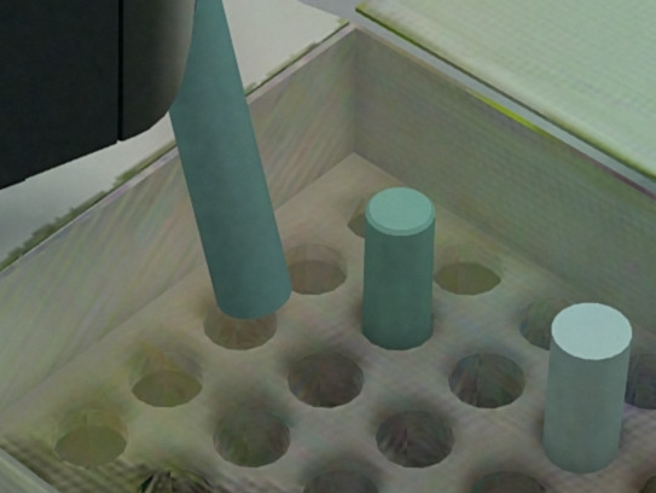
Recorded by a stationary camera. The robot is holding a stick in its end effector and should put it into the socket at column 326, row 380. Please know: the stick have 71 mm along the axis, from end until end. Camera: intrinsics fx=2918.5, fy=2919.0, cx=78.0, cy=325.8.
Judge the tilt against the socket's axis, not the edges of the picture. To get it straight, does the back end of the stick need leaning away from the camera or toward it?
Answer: Toward the camera
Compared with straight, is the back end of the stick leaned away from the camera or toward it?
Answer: Away from the camera
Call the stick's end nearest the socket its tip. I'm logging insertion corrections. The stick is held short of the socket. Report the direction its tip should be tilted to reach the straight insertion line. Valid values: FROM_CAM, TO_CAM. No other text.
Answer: FROM_CAM
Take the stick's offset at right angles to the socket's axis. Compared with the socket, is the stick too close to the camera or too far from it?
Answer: Too close
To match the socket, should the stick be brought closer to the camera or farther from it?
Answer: Farther
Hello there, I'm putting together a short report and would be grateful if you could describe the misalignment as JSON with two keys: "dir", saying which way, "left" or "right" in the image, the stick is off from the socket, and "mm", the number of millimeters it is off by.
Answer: {"dir": "left", "mm": 8.1}
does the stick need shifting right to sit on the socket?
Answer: yes
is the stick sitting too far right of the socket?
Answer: no
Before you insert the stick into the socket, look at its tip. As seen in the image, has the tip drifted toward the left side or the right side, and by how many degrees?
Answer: The right side, 10 degrees
